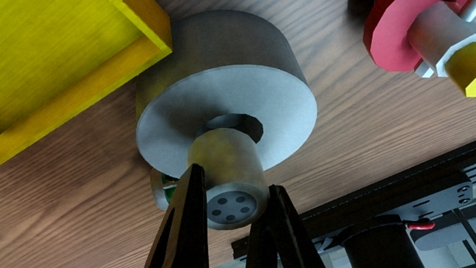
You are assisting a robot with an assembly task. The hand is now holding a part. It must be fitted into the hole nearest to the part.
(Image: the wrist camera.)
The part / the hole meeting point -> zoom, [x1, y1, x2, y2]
[120, 70, 300, 250]
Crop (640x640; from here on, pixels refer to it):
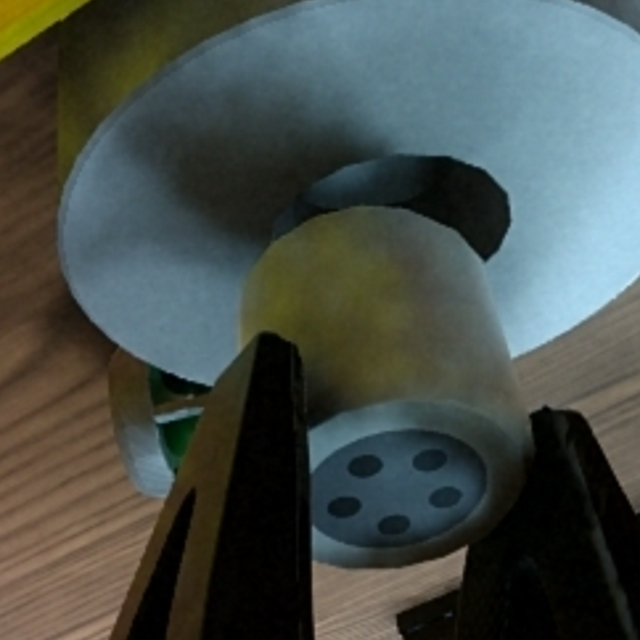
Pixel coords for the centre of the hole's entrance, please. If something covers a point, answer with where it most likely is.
[392, 236]
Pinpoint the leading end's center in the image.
[362, 294]
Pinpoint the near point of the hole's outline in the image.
[377, 157]
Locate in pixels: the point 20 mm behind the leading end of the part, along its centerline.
[383, 417]
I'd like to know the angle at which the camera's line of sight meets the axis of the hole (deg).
53
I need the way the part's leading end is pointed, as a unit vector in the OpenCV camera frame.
[-0.15, -0.63, 0.77]
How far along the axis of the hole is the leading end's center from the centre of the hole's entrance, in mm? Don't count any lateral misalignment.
11.0 mm
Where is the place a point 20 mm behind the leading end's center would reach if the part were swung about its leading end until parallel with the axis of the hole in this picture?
[390, 440]
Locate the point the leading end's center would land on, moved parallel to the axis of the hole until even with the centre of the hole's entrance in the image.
[348, 224]
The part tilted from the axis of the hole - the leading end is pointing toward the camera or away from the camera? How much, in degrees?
13 degrees away
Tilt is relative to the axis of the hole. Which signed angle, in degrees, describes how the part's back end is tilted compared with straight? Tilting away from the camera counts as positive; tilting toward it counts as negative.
-13°
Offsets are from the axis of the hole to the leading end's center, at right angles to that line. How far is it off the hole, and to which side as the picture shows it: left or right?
5.2 mm to the left
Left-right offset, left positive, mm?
5.2 mm
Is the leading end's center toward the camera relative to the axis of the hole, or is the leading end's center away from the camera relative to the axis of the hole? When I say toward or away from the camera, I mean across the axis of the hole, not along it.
Toward
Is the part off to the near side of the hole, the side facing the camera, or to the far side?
near
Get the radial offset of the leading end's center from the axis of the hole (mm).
6.9
